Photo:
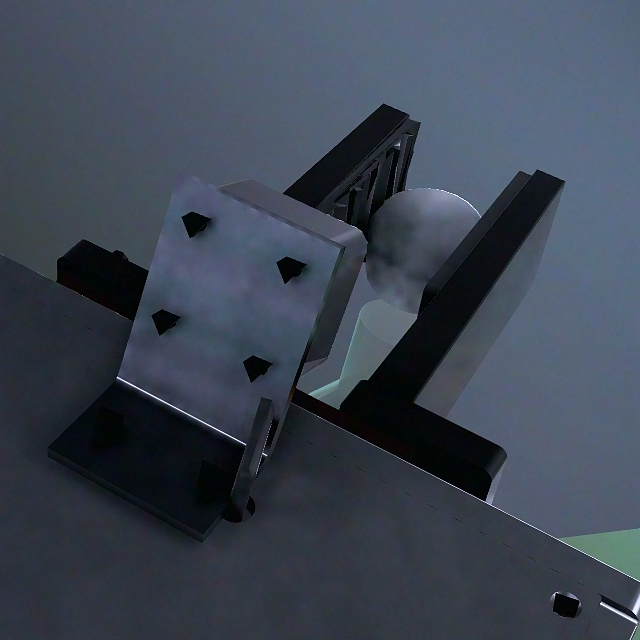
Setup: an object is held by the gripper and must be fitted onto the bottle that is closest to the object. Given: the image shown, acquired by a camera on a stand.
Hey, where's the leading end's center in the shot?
(422, 271)
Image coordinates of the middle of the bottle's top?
(407, 325)
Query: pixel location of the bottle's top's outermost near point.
(400, 348)
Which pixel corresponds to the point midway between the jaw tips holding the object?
(456, 196)
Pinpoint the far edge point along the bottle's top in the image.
(414, 303)
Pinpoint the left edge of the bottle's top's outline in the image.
(360, 309)
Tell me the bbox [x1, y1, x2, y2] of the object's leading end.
[364, 226, 479, 317]
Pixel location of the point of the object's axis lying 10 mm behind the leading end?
(426, 242)
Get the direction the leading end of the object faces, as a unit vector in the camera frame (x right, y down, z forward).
[-0.03, 0.58, 0.81]
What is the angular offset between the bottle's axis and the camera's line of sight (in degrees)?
61
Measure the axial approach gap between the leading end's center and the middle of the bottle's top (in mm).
13.7
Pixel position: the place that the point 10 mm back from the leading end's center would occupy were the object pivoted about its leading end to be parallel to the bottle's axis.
(435, 230)
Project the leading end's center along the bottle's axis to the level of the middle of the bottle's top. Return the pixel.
(405, 323)
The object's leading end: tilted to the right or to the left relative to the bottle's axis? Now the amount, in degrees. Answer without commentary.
6° right
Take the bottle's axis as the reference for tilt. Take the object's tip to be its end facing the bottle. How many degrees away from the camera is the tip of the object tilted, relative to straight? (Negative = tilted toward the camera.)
26°
